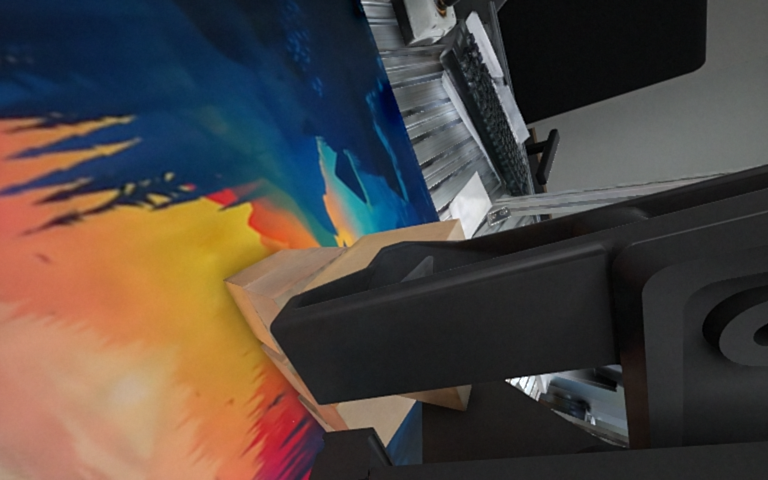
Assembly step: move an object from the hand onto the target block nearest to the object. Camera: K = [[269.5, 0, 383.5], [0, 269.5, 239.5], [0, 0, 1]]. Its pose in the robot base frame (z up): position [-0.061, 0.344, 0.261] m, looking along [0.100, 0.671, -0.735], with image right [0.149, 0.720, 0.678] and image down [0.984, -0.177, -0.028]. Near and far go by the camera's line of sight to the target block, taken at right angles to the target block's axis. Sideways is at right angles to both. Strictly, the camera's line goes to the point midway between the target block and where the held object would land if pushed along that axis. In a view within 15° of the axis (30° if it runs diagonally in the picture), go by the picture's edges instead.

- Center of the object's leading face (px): [357, 304]
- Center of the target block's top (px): [338, 311]
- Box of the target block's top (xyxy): [272, 245, 385, 383]
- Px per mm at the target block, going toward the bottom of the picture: 1.7
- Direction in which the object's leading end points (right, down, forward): [-0.82, 0.13, 0.56]
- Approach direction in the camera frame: [-0.68, 0.03, 0.73]
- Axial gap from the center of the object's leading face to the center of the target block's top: 22.2 mm
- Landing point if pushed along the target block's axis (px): [335, 298]
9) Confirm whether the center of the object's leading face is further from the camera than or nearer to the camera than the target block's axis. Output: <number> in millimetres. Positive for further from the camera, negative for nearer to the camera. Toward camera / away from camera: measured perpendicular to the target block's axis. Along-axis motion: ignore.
-4.7
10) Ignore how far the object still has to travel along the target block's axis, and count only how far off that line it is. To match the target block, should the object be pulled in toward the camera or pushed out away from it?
Pushed out
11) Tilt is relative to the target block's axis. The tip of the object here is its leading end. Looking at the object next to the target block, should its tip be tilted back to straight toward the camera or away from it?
Its tip should be tilted back away from the camera.
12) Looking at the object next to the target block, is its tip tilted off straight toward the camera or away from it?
Its tip is tilted off toward the camera.
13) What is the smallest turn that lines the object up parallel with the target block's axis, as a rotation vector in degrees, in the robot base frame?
[14, 4, 0]
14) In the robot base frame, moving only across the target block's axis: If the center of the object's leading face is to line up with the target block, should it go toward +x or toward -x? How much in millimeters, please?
+x, 8.1 mm
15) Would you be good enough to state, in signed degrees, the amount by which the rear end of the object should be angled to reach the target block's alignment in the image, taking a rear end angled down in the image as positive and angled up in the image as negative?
+10°
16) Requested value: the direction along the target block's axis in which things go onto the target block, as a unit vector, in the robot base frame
[0.00, 0.00, -1.00]
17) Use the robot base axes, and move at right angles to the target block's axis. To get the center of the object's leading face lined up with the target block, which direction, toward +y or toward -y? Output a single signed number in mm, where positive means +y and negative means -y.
0.5
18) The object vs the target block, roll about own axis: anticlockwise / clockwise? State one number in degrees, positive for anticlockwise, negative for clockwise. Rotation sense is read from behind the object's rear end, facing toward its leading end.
1
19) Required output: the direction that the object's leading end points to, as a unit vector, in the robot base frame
[0.06, -0.24, -0.97]
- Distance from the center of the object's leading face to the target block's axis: 8.1 mm
